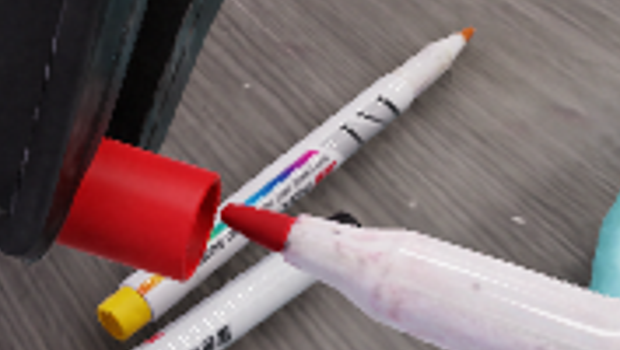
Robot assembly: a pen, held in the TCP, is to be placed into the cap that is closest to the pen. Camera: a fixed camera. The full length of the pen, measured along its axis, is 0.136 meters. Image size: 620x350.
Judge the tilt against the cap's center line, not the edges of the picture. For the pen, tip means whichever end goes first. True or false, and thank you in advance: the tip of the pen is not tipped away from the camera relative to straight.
False
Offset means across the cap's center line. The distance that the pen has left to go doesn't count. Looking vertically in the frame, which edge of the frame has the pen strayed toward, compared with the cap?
The top edge
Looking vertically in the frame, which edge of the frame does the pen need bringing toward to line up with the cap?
The bottom edge
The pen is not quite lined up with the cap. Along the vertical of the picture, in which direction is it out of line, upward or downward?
Upward
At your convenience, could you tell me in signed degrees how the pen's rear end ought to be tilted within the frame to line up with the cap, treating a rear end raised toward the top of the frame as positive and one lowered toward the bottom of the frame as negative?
+4°
